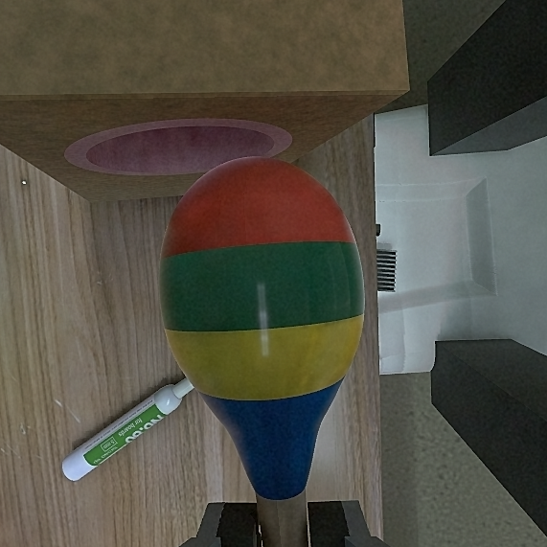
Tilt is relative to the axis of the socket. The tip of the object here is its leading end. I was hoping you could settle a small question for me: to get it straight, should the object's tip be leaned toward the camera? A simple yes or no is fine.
Yes
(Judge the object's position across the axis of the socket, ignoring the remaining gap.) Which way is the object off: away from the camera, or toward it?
toward
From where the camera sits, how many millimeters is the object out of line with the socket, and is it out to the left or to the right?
19.6 mm, to the right
